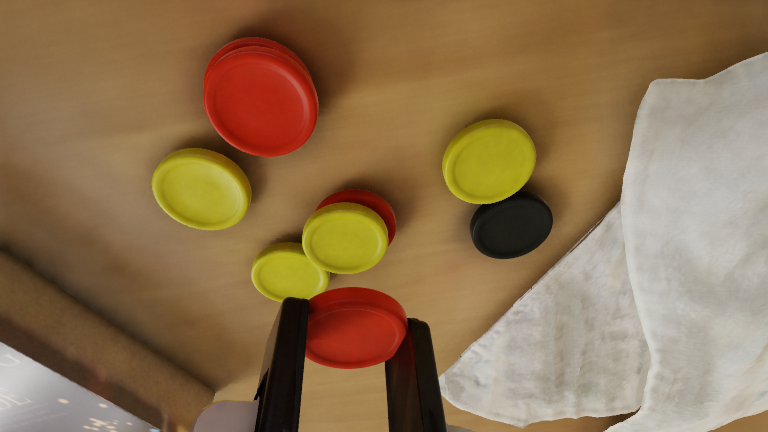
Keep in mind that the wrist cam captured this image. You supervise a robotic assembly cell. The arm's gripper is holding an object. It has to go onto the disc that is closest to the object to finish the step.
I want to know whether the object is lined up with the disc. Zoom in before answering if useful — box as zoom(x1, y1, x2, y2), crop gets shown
zoom(170, 150, 430, 410)
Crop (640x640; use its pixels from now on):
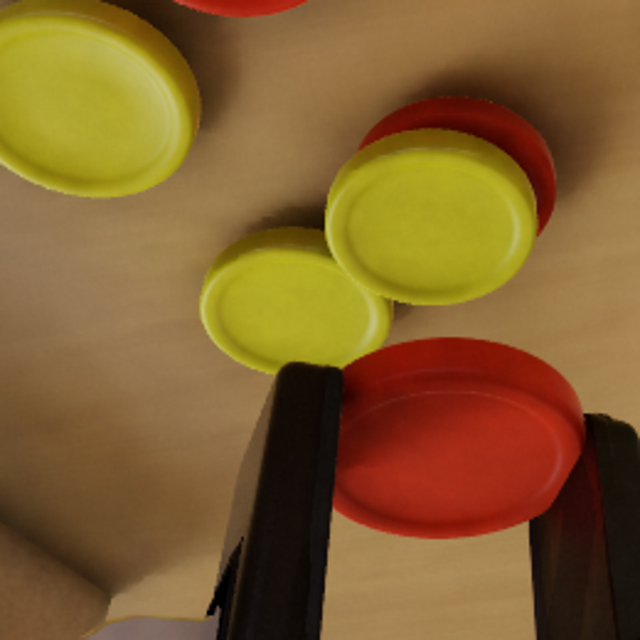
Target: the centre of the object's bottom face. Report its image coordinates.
(446,423)
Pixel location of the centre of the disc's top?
(432,234)
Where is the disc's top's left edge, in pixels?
(323,233)
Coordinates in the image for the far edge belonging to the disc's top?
(431,309)
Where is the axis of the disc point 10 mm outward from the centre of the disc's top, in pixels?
(431,281)
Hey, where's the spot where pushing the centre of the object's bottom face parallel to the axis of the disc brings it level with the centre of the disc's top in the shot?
(446,206)
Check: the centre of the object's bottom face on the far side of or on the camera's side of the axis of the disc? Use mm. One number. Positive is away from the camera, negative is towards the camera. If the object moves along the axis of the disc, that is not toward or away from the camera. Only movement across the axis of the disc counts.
-5.5
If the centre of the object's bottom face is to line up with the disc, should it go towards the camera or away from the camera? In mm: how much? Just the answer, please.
away, 5.5 mm
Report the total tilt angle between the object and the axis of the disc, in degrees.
1°
